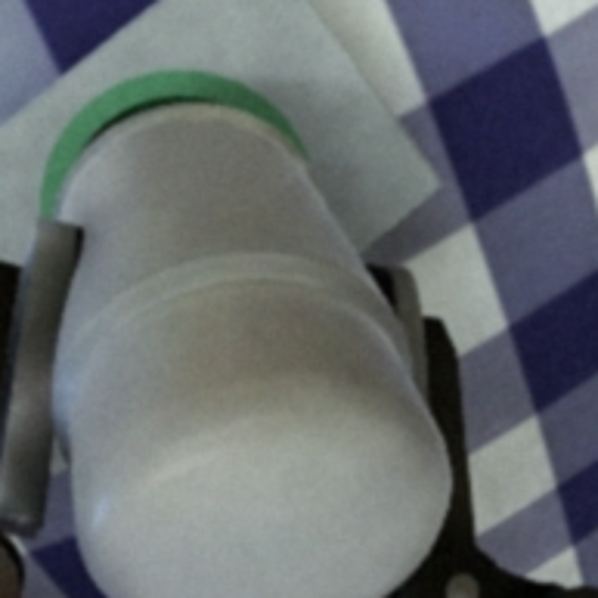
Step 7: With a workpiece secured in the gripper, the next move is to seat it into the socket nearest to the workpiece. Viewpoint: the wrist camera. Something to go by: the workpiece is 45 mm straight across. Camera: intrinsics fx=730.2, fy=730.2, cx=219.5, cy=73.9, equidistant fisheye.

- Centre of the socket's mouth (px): (179, 208)
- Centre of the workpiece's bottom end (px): (190, 235)
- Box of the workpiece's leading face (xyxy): [51, 102, 322, 351]
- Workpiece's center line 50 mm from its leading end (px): (242, 427)
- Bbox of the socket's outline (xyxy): [66, 96, 290, 311]
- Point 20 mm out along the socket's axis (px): (188, 240)
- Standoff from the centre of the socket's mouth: 28 mm
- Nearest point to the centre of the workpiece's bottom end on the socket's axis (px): (191, 254)
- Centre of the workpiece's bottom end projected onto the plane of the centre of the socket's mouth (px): (178, 193)

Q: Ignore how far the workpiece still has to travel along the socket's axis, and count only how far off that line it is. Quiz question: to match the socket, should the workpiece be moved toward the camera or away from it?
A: Away from it

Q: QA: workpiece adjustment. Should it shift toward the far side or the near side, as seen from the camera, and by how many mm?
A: Far side, 3 mm

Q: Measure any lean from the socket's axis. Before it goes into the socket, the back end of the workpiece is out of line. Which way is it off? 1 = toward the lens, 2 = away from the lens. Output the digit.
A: 2

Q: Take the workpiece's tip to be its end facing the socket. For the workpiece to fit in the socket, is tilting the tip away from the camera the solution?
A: Yes
